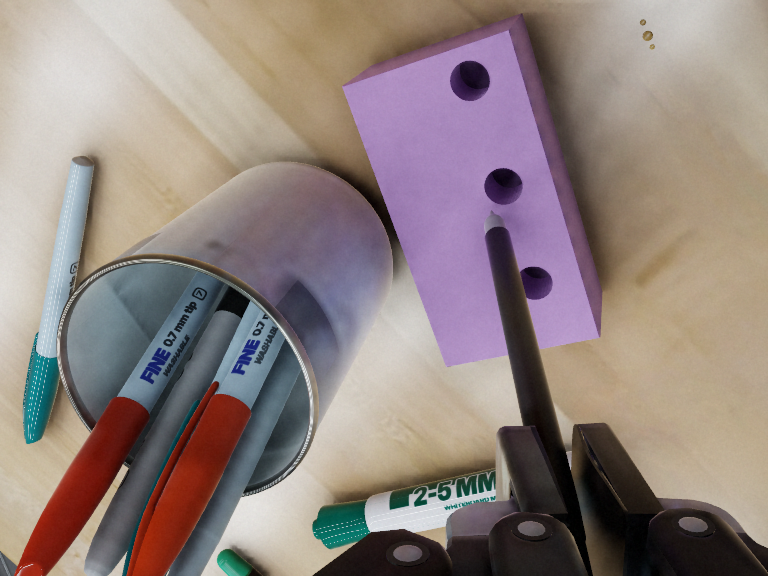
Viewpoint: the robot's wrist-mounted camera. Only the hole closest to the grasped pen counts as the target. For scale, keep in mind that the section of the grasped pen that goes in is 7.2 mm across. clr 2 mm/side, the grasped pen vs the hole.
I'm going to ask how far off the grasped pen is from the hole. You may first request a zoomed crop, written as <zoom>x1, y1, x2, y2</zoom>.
<zoom>420, 140, 560, 280</zoom>
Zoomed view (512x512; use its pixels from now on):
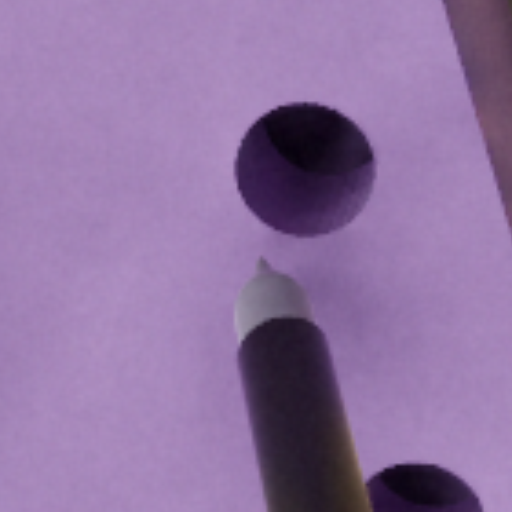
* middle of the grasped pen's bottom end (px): (261, 260)
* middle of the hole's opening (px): (304, 170)
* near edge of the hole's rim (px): (329, 107)
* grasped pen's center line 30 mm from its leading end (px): (308, 464)
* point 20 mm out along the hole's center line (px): (271, 256)

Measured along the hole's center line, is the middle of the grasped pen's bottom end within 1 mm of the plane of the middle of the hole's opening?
yes
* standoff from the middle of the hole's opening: 0.7 mm
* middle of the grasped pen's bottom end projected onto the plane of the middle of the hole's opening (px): (262, 257)

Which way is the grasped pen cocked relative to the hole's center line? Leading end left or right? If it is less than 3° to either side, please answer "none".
left

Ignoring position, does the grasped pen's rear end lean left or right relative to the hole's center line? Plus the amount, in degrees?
right, 17°

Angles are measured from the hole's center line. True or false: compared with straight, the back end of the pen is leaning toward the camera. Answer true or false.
false

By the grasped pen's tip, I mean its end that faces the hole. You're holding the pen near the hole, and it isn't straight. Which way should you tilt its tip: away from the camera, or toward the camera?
away

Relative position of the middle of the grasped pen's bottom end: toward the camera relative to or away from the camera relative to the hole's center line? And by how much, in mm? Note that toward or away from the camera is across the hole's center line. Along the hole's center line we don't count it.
away, 8.1 mm
